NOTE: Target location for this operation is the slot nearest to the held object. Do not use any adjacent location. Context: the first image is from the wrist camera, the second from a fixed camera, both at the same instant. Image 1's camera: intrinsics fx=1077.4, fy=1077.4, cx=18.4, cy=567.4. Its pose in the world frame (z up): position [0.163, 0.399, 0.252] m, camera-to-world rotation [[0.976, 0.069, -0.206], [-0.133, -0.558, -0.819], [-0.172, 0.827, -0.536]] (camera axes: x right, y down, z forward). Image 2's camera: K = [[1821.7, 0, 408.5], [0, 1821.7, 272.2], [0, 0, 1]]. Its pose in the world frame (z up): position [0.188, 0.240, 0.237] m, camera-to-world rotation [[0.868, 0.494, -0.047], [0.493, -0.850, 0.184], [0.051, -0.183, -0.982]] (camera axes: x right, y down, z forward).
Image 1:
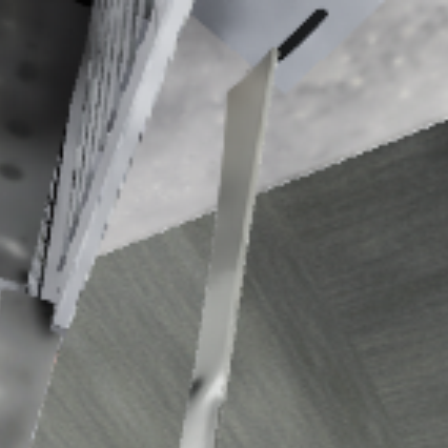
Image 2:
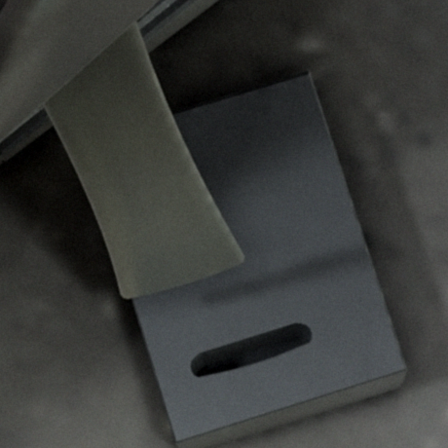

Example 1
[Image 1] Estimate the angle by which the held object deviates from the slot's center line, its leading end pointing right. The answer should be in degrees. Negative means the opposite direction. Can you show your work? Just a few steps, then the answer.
Leading end at x=252, y=71
50 mm back along its center line: x=240, y=231
If it were straight, that would be at x=237, y=226
The difference has a component of 2.6 px right
At about 5.41 px/mm, that's 2.6 / 5.41 = 0.5 mm
Its rear end leans asin(0.5 / 50) = 1° that way, so its leading end points left
So: -1
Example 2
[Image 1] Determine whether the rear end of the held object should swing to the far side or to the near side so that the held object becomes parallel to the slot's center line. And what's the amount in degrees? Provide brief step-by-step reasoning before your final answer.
Leading end at x=252, y=71
50 mm back along its center line: x=240, y=231
If it were straight, that would be at x=237, y=226
The difference has a component of 5.3 px to the far side
At about 4.35 px/mm, that's 5.3 / 4.35 = 1.2 mm
Its rear end leans asin(1.2 / 50) = 1° that way, so its leading end points to the near side
So: Near side, 1°
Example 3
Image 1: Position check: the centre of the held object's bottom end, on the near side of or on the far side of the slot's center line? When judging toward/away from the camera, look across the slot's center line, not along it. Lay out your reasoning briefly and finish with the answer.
Leading end at x=252, y=71, slot at x=299, y=36
Gap along the axis ≈ 15.9 mm
Pushed straight in, it lands at x=256, y=29
Its miss has a component of 7.4 px to the near side
Scale that way ≈ 4.4 px/mm
Offset = 7.4 / 4.4 = 1.7 mm
So: Near side
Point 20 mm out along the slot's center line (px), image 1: x=296, y=89
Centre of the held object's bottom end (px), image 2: x=183, y=276
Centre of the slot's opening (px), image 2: x=251, y=350
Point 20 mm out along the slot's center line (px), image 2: x=245, y=325
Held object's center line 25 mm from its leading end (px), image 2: x=164, y=237
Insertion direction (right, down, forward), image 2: [-0.05, 0.18, 0.98]
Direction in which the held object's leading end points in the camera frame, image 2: [-0.05, 0.16, 0.99]
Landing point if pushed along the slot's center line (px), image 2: x=192, y=299
